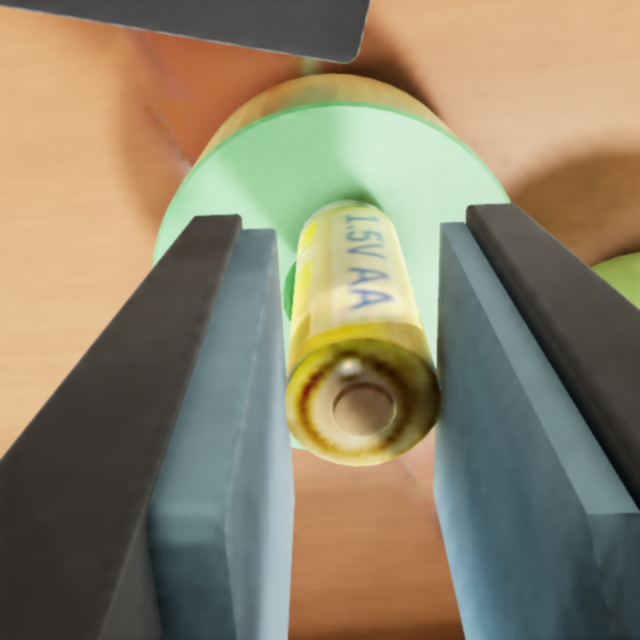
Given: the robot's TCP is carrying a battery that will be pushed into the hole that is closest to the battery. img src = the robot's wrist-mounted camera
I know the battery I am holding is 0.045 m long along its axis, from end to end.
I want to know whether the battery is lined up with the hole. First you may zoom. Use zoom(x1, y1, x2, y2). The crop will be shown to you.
zoom(190, 80, 550, 440)
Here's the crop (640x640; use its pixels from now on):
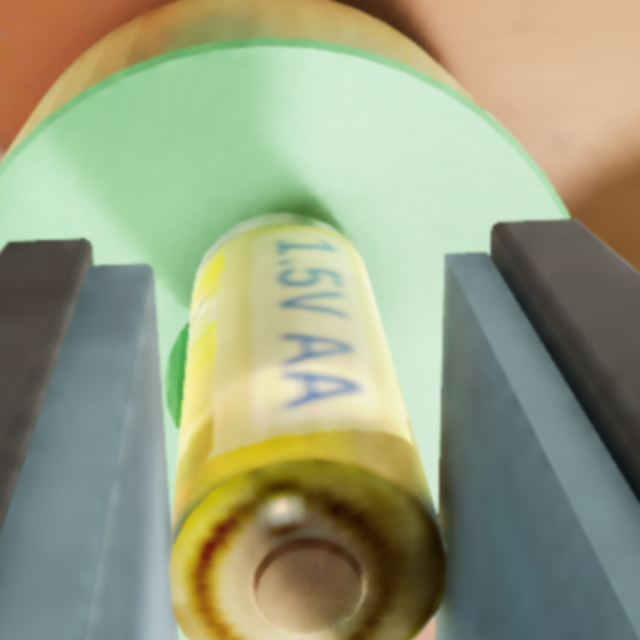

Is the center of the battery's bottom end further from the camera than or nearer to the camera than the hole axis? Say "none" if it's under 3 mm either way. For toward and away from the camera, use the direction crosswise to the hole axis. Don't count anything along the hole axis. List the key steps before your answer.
Leading end at (281, 296), hole at (266, 383)
Gap along the axis ≈ 1.3 mm
Pushed straight in, it lands at (280, 291)
Its miss has a component of 90.0 px nearer to the camera
Scale that way ≈ 11.39 px/mm
Offset = 90.0 / 11.39 = 7.9 mm
Final answer: Nearer

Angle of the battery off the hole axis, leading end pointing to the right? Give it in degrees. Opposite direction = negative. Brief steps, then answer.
Leading end at (281, 296)
30 mm back along its center line: (297, 458)
If it were straight, that would be at (305, 452)
The difference has a component of 8.2 px to the left
At about 16.74 px/mm, that's 8.2 / 16.74 = 0.5 mm
Its rear end leans asin(0.5 / 30) = 1° that way, so its leading end points to the right
Final answer: 1

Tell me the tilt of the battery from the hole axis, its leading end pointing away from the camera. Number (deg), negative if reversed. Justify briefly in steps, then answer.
Leading end at (281, 296)
30 mm back along its center line: (297, 458)
If it were straight, that would be at (305, 452)
The difference has a component of 4.3 px further from the camera
At about 15.13 px/mm, that's 4.3 / 15.13 = 0.3 mm
Its rear end leans asin(0.3 / 30) = 1° that way, so its leading end points nearer to the camera
Final answer: -1

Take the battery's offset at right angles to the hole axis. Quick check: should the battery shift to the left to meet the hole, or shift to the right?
It should shift to the left.

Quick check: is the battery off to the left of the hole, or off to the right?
It's off to the right.
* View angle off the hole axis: 22°
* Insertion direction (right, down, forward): [-0.01, -0.40, 0.92]
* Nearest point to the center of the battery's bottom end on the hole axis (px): (267, 389)
